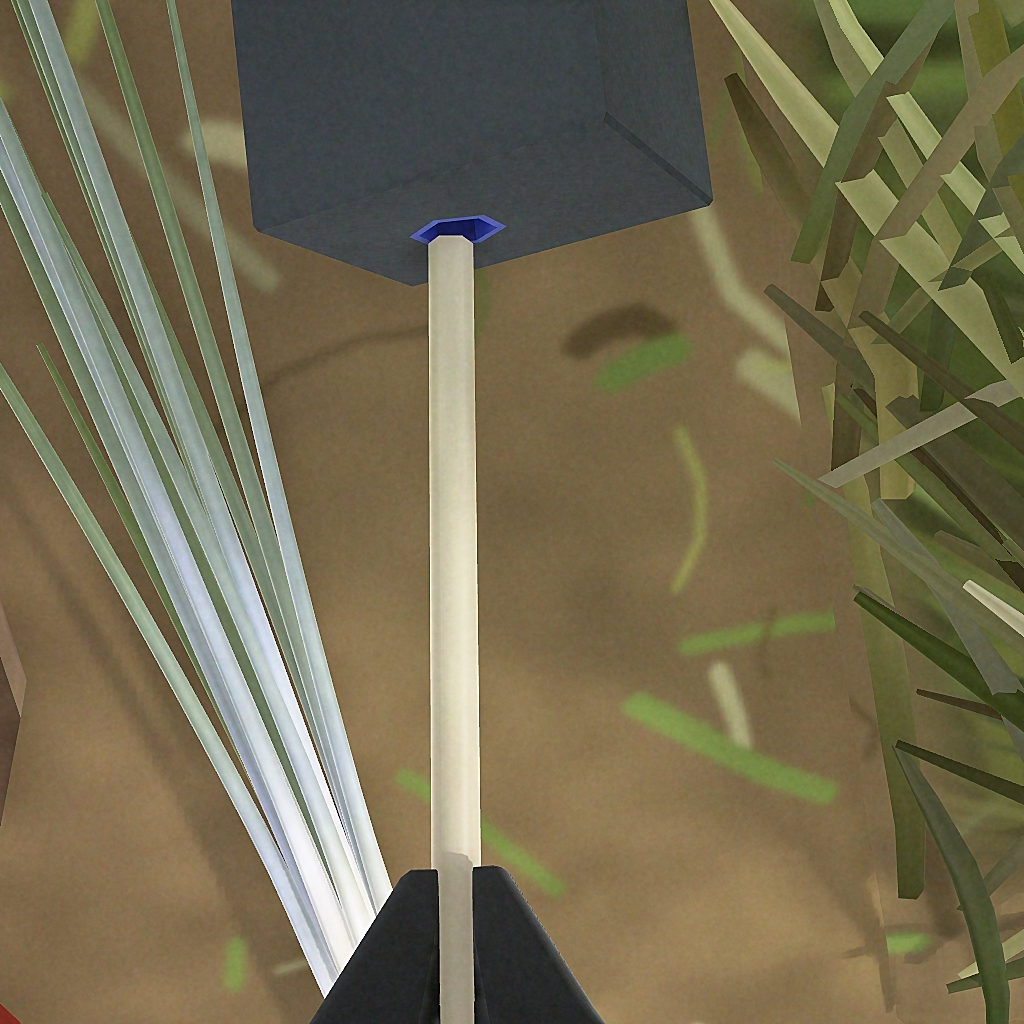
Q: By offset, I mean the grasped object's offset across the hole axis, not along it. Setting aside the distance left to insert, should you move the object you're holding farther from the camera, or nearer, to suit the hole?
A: Nearer
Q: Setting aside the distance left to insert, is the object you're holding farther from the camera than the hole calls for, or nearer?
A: Farther
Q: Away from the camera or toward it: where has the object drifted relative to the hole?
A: Away from it
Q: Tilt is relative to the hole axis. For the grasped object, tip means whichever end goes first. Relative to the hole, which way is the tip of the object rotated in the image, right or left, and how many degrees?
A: Right, 5.6 degrees
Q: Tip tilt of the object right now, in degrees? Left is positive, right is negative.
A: -5.6°
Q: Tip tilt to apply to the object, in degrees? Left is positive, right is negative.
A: +5.6°
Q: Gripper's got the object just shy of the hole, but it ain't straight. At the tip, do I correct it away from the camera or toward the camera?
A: Toward
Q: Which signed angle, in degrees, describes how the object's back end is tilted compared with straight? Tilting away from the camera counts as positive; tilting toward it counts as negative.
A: -5.8°
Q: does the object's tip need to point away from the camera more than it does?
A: no
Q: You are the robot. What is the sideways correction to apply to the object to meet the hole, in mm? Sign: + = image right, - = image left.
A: +1 mm
